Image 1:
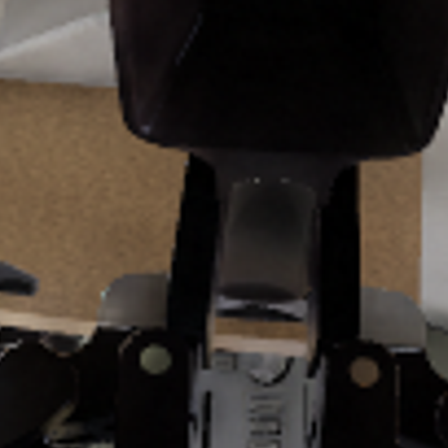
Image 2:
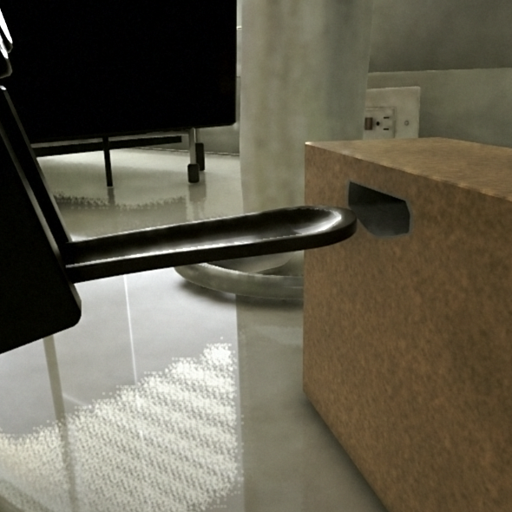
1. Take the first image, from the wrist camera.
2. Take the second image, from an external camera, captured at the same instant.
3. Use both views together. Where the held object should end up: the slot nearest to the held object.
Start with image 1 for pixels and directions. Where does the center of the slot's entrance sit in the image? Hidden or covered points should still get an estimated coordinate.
(258, 303)
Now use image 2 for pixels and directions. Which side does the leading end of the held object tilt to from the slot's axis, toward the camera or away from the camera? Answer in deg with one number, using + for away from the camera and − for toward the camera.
-1
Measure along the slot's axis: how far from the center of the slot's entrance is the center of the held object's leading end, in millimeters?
5.5 mm
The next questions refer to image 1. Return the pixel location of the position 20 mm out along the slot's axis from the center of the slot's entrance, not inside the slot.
(260, 291)
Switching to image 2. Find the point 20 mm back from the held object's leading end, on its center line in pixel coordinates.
(254, 237)
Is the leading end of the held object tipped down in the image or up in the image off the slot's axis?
Up
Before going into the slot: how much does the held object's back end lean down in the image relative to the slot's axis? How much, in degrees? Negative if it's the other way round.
7
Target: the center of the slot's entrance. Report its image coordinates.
(375, 213)
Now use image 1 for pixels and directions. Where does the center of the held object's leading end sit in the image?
(255, 299)
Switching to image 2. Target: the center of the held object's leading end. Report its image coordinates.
(351, 216)
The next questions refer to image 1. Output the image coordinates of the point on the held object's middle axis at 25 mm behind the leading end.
(257, 269)
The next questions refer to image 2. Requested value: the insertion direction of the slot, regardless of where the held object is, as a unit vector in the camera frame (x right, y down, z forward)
[0.96, -0.11, 0.25]
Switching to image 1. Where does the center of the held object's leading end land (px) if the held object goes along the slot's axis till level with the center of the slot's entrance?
(255, 303)
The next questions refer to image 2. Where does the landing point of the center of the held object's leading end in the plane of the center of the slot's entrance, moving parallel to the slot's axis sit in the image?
(377, 214)
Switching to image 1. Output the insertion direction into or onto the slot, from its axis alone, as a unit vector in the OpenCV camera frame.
[-0.04, 0.38, 0.92]
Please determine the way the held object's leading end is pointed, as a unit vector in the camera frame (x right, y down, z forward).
[-0.04, 0.50, 0.87]
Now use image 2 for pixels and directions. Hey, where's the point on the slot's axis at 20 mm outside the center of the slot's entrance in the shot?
(279, 219)
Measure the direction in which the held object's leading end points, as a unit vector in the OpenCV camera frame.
[0.95, -0.23, 0.20]
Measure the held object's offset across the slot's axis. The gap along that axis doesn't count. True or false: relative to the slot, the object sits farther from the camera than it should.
False
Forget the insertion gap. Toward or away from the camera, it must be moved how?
Away from the camera
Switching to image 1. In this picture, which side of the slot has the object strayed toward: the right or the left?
It has strayed toward the left.
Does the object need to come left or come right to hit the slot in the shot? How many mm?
Right, 1.0 mm
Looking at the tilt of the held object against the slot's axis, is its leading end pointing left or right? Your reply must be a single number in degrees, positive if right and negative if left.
0
